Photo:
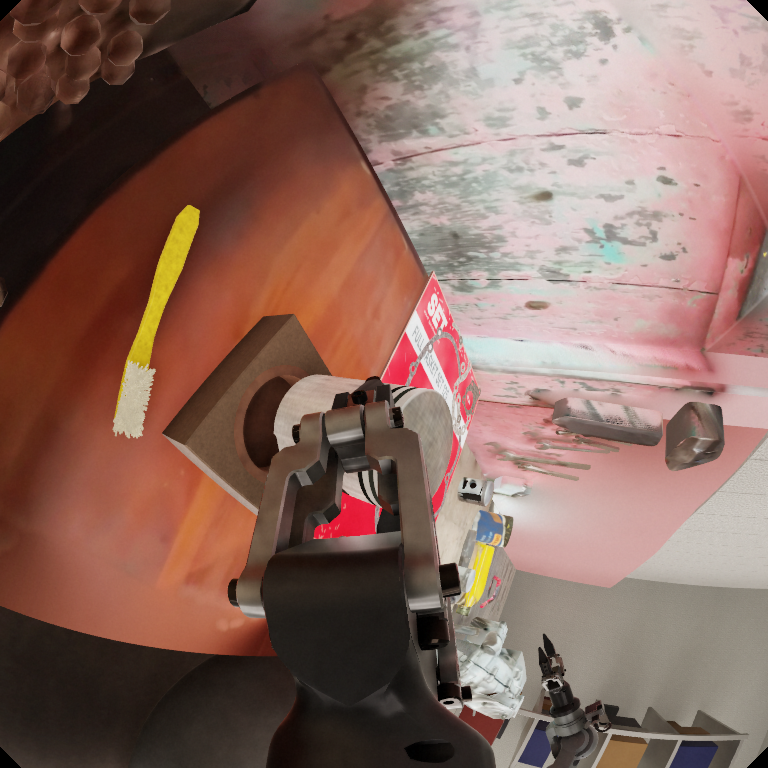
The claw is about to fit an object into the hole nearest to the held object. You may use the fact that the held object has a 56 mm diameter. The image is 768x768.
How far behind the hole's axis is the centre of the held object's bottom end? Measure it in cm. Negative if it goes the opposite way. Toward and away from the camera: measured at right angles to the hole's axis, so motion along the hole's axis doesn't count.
0.8
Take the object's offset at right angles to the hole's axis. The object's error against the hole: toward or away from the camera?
Away
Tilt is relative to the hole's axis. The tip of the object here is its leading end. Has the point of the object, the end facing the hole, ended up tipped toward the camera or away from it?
Away from it
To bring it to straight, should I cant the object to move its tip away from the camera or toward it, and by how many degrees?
Tip toward the camera, 4°
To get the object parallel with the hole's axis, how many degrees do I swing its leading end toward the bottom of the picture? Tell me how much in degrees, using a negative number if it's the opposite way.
3
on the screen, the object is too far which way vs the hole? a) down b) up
b
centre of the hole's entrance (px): [284, 425]
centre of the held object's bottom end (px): [315, 425]
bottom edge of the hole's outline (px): [274, 474]
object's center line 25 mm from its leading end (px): [348, 434]
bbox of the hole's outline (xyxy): [243, 375, 319, 474]
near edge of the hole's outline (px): [244, 416]
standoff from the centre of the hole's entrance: 1.6 cm
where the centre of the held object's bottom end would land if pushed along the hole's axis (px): [296, 421]
